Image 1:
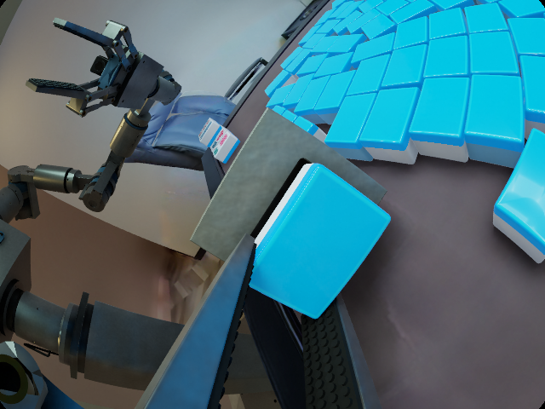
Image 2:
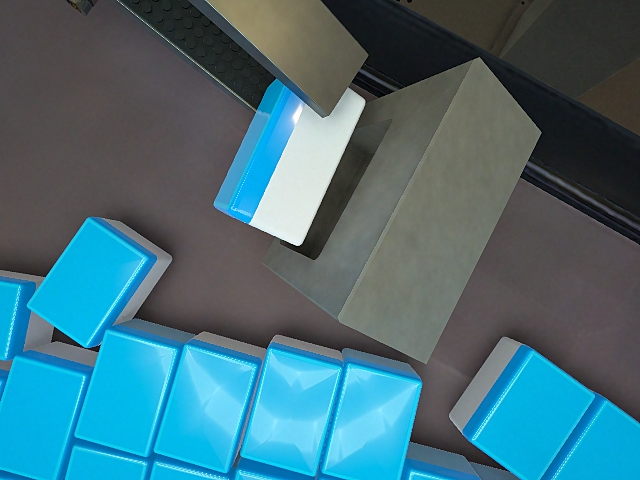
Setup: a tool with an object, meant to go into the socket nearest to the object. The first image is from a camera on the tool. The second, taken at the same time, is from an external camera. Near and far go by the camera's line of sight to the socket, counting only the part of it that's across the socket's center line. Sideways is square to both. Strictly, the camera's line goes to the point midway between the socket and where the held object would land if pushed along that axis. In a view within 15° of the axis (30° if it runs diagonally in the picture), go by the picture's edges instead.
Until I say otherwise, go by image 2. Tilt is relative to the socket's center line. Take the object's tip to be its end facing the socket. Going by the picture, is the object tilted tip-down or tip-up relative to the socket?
tip-up
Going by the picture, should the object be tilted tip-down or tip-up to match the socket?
tip-down
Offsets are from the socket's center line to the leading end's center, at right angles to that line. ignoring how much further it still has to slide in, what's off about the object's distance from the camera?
it's too far
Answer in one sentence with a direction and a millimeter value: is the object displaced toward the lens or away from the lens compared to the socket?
It is displaced 1.7 mm away from the lens.
